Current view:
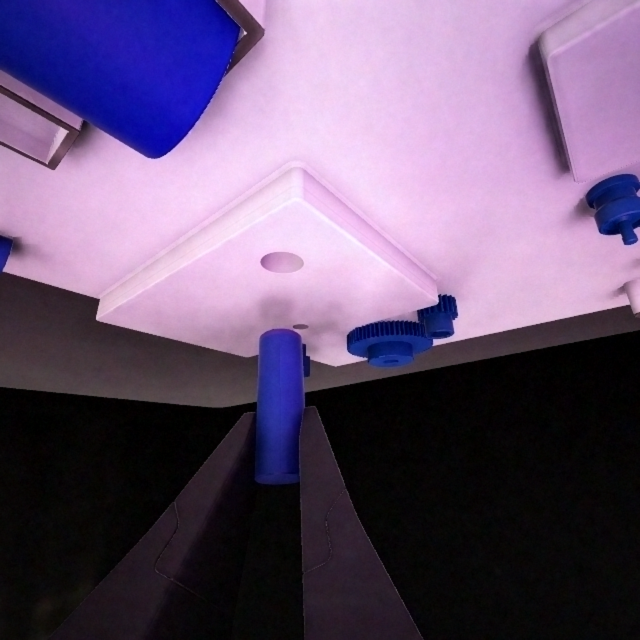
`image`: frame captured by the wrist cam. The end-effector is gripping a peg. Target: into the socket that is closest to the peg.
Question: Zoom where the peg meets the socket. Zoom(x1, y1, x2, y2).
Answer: zoom(150, 220, 460, 530)
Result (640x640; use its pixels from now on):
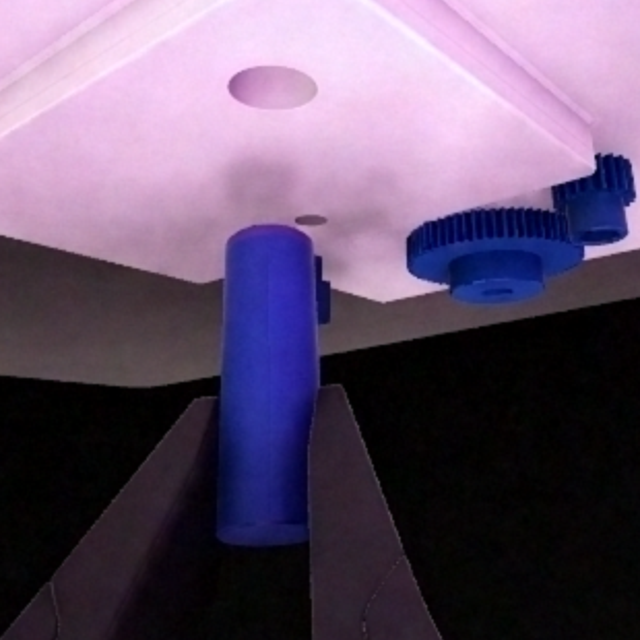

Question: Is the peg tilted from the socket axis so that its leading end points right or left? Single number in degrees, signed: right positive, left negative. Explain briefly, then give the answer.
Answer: Leading end at (269, 245)
30 mm back along its center line: (270, 406)
If it were straight, that would be at (265, 415)
The difference has a component of 4.4 px right
At about 6.14 px/mm, that's 4.4 / 6.14 = 0.7 mm
Its rear end leans asin(0.7 / 30) = 1° that way, so its leading end points left
Final answer: -1

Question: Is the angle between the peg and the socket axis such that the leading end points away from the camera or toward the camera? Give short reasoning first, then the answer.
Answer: If it were straight, the peg would be seen about 72° from end-on
It's seen about 59° from end-on
Its rear end leans 72 - 59 = 13° toward the camera, so its leading end points away from the camera
Final answer: Away

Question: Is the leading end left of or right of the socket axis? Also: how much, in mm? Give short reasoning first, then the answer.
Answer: Leading end at (269, 245), socket at (272, 89)
Gap along the axis ≈ 29.5 mm
Pushed straight in, it lands at (272, 102)
Its miss has a component of 0.3 px right
Scale that way ≈ 5.2 px/mm
Offset = 0.3 / 5.2 = 0.1 mm
Final answer: 0.1 mm right

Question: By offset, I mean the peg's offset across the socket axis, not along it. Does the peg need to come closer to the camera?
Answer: Yes.

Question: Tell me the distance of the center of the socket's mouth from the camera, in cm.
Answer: 14.5 cm

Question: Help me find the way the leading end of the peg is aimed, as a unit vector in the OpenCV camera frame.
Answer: [-0.07, -0.82, 0.56]

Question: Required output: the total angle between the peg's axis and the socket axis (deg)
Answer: 13
